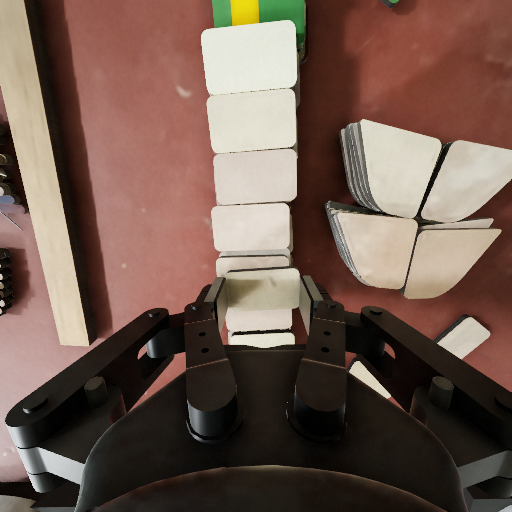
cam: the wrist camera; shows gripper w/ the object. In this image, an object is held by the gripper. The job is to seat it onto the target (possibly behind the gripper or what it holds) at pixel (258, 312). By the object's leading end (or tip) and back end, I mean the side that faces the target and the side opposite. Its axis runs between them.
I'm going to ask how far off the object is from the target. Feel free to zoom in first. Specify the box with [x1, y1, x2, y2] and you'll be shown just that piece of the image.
[160, 190, 330, 360]
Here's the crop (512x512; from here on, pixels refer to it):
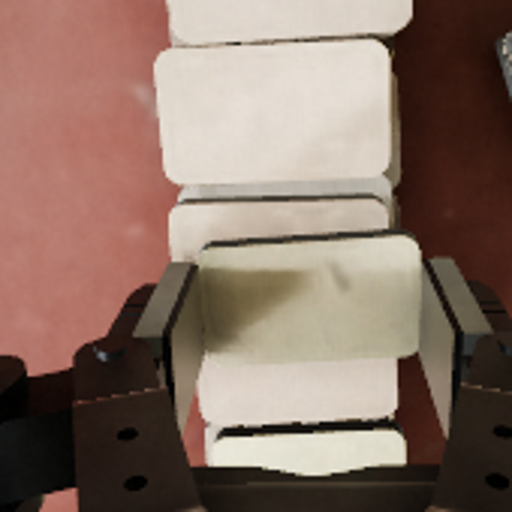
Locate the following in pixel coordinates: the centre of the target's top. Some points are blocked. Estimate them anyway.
(296, 369)
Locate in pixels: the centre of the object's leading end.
(310, 294)
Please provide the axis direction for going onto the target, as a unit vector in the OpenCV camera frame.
[0.02, -0.29, 0.96]
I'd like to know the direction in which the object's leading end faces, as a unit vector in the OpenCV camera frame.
[0.02, -0.31, 0.95]
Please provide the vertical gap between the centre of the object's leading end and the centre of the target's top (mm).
5.3 mm
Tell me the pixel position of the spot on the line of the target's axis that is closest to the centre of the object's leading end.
(296, 381)
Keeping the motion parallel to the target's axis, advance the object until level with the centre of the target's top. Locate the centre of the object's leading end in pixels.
(310, 284)
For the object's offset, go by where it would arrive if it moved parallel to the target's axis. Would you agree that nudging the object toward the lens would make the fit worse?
Yes
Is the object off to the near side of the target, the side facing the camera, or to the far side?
near
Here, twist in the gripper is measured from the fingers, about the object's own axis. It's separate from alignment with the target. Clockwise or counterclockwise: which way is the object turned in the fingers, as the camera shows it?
counterclockwise
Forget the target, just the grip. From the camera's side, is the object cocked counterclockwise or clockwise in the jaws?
counterclockwise
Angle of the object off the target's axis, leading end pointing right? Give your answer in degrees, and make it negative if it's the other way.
0
